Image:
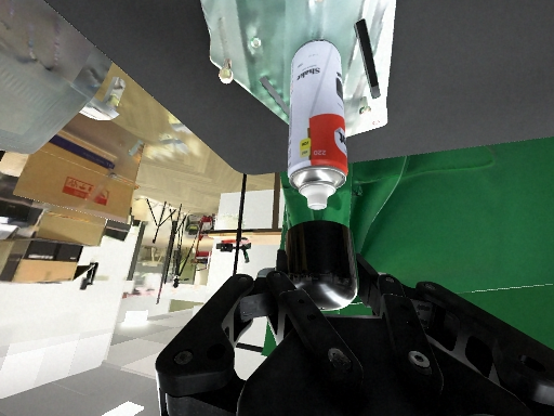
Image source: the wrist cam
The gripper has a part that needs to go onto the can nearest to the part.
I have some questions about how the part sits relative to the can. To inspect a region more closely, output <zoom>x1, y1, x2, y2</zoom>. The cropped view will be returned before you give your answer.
<zoom>270, 180, 400, 310</zoom>
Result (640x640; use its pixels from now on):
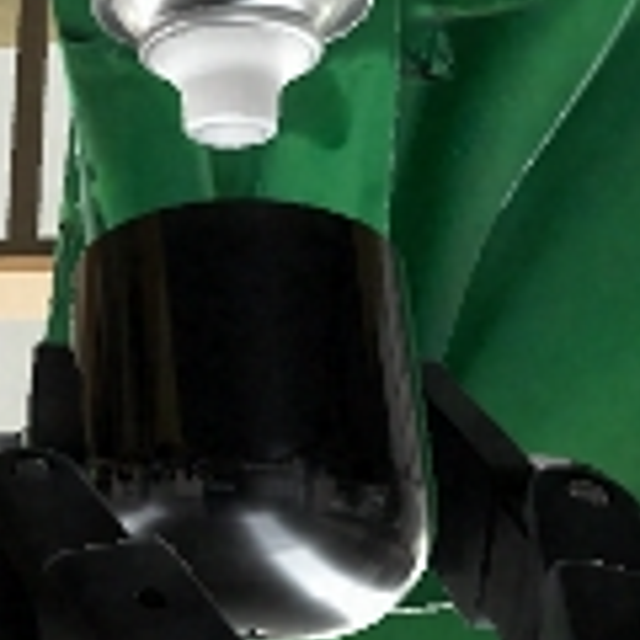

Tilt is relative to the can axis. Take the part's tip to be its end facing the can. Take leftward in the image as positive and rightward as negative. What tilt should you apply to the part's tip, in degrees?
-2°

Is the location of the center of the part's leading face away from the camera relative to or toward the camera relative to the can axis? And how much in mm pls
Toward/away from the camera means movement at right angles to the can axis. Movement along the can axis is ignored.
Unclear from this view: somewhere between 5.0 mm toward and 8.0 mm away. A closer look or another angle would help.

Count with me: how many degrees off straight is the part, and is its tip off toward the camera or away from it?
17 degrees, away from the camera.

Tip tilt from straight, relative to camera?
17° away from the camera.
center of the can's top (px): (230, 135)
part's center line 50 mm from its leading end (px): (250, 610)
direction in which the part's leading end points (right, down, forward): [0.07, -0.82, 0.57]
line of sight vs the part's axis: 63 degrees
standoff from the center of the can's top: 25.7 mm
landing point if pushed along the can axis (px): (232, 135)
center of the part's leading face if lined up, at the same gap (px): (232, 282)
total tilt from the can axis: 17 degrees
